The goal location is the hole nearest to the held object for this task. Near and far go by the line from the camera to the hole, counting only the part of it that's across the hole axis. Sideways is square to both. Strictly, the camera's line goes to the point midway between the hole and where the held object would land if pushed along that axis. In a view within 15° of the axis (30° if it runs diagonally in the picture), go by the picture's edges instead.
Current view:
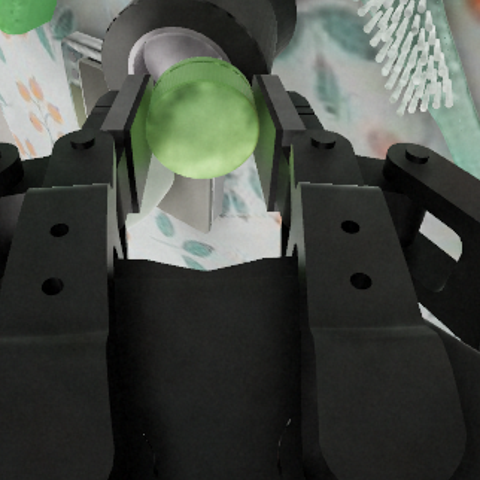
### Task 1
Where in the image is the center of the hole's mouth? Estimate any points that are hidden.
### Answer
(180, 77)

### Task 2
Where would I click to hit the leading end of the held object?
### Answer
(202, 105)

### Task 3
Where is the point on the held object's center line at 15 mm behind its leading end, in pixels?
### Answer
(202, 130)

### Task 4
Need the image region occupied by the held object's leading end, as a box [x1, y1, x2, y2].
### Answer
[150, 56, 253, 148]

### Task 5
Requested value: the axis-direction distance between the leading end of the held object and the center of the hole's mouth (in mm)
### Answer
12.8 mm

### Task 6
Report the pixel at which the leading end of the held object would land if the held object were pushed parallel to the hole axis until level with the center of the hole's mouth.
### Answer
(211, 81)

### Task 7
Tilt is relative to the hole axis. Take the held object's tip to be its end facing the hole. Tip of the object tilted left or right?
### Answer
Left

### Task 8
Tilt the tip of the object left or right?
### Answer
Right

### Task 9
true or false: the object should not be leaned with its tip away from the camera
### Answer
true

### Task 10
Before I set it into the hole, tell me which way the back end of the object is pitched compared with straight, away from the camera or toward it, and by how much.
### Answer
Toward the camera by 16°
